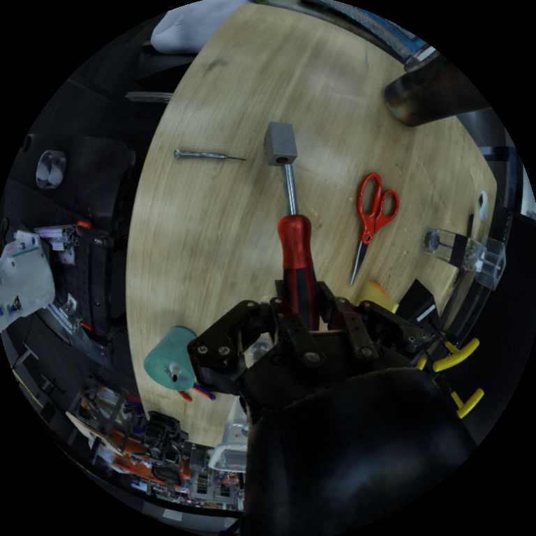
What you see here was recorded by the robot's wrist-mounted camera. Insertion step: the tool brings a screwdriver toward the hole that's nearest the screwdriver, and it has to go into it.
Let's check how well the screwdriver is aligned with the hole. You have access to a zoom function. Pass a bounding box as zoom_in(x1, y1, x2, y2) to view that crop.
zoom_in(220, 110, 320, 210)
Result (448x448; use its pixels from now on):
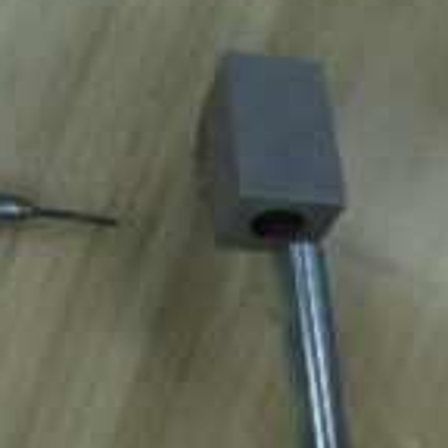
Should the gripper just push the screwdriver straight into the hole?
Not yet. Move the screwdriver 3.2 mm to the left and 6.7 mm nearer to the camera. Then slide it straight in.
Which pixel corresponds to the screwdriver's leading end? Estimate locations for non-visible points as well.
[296, 253]
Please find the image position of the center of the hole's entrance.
[277, 224]
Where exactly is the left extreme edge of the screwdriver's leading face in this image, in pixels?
[270, 256]
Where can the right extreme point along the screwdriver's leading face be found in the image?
[323, 250]
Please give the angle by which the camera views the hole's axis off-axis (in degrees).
59 degrees
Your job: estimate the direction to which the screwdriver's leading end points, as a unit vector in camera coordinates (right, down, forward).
[-0.09, -0.99, -0.04]
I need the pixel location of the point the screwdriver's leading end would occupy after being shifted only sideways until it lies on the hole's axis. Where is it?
[279, 238]
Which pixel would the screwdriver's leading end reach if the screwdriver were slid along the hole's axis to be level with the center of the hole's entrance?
[295, 239]
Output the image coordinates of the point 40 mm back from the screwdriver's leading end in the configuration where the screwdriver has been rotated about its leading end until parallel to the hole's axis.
[318, 433]
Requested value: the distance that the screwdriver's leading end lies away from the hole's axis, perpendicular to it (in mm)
7.5 mm
